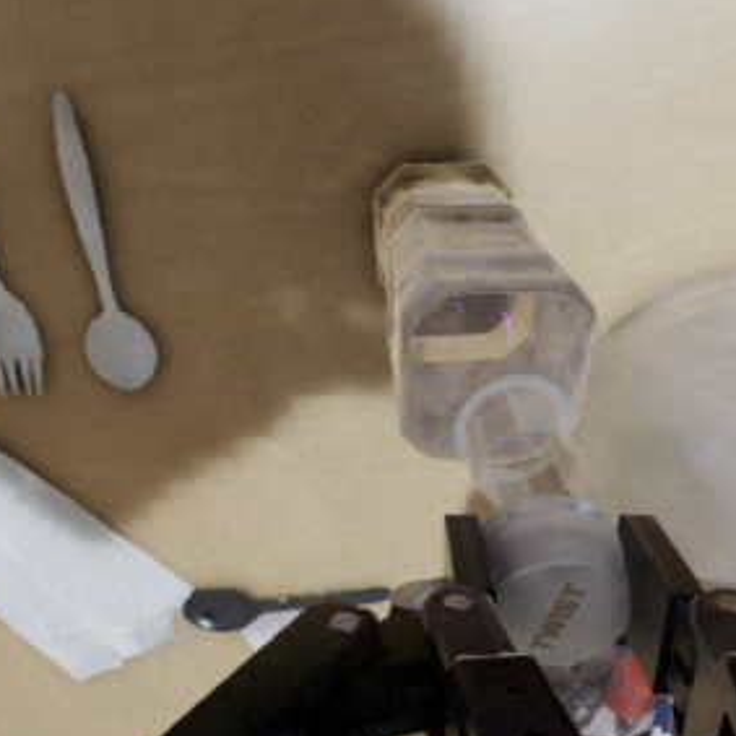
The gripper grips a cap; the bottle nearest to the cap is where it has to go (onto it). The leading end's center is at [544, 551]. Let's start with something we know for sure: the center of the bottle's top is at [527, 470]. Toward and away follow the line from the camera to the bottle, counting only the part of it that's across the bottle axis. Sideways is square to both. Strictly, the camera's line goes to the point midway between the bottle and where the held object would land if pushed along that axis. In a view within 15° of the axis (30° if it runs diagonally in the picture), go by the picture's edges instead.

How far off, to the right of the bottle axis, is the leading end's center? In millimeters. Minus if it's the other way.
-2.6
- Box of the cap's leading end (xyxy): [472, 493, 618, 602]
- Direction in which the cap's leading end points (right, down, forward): [0.03, -0.65, 0.76]
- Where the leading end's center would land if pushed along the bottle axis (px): [519, 478]
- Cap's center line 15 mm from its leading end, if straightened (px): [559, 595]
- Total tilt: 5°
